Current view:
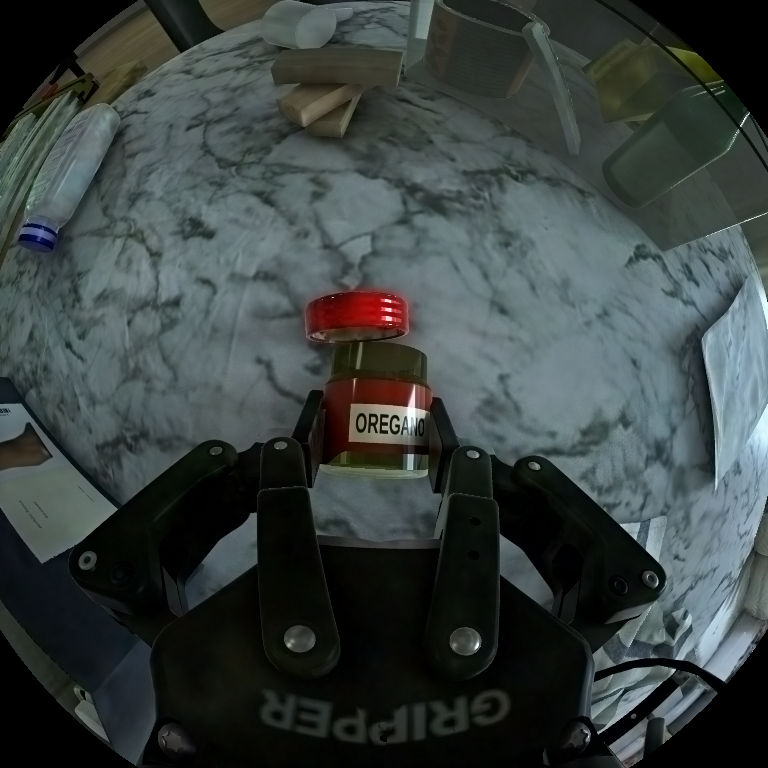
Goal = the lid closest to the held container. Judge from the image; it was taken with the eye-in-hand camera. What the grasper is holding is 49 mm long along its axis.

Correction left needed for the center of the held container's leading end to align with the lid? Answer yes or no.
yes
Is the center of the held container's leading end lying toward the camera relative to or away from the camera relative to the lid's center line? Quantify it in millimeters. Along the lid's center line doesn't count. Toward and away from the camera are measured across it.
Unclear from this view: probably between 4 mm toward and 7 mm away. I'd look again from closer, or from another side.
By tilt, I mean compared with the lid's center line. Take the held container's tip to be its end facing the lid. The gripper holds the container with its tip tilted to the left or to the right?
The tip is tilted to the right.
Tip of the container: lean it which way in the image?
Left
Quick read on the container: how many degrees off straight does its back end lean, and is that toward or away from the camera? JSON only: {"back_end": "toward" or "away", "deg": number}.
{"back_end": "toward", "deg": 12.5}
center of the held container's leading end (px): (379, 358)
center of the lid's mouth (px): (357, 335)
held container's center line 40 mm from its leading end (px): (375, 453)
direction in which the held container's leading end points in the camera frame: [0.04, -0.97, 0.23]
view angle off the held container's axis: 72.2°
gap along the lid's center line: 10 mm
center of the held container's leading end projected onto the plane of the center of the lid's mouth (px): (378, 334)
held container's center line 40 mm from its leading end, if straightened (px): (385, 451)
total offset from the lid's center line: 9 mm
